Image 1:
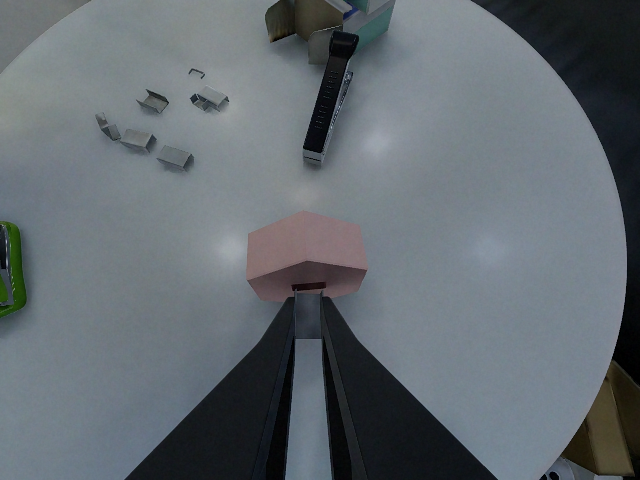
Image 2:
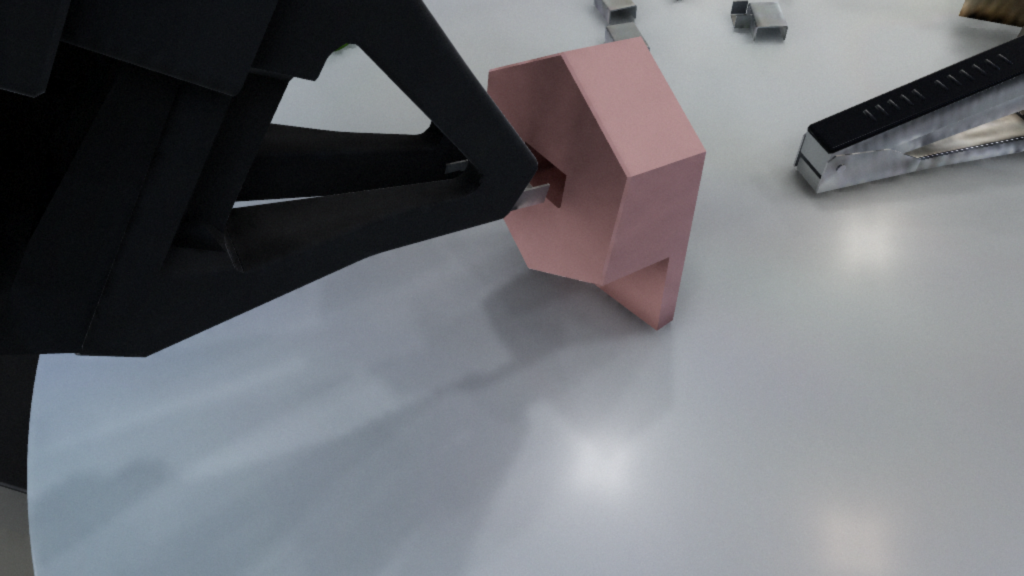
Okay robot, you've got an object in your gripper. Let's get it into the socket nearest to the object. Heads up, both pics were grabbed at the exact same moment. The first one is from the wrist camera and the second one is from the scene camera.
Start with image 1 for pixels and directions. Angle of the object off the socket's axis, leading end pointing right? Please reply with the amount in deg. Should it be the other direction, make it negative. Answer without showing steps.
+3.7
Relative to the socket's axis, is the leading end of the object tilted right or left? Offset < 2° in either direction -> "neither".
Right
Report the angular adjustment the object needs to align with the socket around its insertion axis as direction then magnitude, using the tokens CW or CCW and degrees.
CCW 11.3
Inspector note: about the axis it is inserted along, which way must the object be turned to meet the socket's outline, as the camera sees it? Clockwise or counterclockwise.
counterclockwise
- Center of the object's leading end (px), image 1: (308, 291)
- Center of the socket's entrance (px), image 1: (309, 286)
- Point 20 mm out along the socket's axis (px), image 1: (312, 333)
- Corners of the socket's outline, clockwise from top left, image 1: (290, 284), (326, 281), (325, 288), (292, 291)
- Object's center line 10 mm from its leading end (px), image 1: (308, 314)
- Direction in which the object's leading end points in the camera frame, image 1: [-0.03, -0.86, 0.51]
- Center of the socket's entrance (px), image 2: (542, 175)
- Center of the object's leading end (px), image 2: (532, 175)
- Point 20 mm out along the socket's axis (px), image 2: (467, 198)
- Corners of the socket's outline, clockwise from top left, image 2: (524, 141), (566, 175), (560, 210), (520, 175)
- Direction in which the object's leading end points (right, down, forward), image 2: [0.85, -0.27, 0.45]
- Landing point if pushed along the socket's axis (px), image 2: (541, 173)
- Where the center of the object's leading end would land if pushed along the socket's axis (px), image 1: (308, 286)
